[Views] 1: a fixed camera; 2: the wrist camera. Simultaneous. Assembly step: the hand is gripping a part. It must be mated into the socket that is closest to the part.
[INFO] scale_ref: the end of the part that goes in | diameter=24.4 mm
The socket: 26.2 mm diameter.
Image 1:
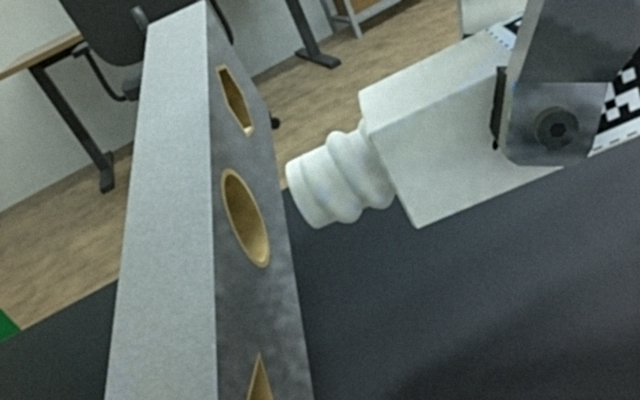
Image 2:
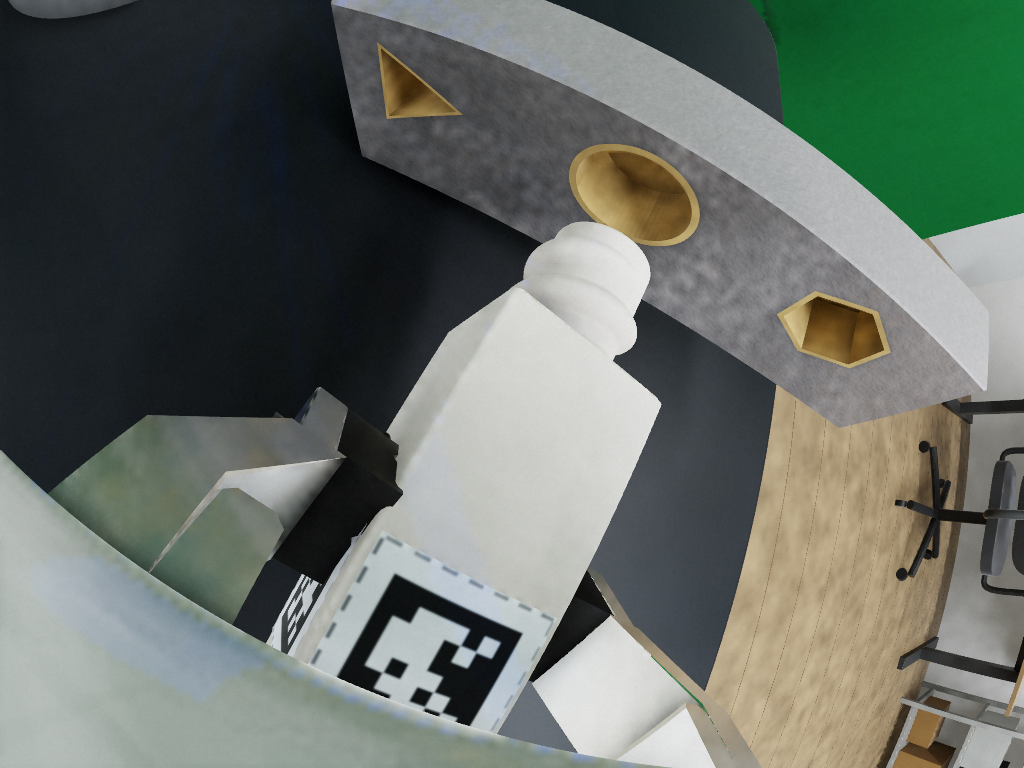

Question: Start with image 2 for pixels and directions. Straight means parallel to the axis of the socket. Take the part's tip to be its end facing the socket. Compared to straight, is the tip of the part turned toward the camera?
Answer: No
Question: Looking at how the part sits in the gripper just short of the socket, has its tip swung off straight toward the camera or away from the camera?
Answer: Its tip has swung 4.9° away from the camera.
